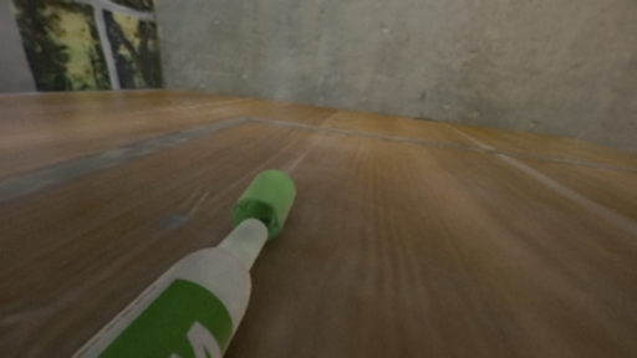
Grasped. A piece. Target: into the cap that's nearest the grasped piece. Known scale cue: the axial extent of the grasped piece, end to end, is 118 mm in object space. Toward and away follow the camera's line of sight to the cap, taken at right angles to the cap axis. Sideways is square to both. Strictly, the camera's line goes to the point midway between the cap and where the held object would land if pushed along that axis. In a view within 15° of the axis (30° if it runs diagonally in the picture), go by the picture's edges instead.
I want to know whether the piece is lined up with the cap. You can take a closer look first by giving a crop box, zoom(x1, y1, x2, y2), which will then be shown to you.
zoom(230, 170, 360, 300)
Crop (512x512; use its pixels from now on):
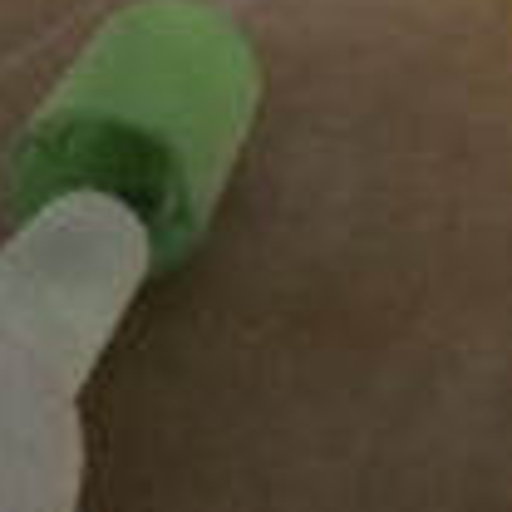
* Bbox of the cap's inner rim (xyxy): [15, 119, 189, 277]
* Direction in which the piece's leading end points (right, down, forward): [0.16, -0.31, 0.94]
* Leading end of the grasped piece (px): [141, 196]
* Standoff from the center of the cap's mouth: 2 mm
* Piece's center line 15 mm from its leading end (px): [57, 309]
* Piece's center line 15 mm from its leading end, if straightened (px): [78, 316]

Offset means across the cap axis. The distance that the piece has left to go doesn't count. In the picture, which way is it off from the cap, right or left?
right

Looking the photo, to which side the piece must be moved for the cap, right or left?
Left
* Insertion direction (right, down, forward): [0.07, -0.34, 0.94]
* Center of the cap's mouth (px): [102, 200]
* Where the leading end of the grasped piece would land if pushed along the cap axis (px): [146, 185]

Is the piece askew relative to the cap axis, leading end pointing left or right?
Right

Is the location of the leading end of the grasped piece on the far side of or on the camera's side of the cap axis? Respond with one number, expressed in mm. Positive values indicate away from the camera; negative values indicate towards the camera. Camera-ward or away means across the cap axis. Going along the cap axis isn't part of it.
-3

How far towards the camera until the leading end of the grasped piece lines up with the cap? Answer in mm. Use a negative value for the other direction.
-3
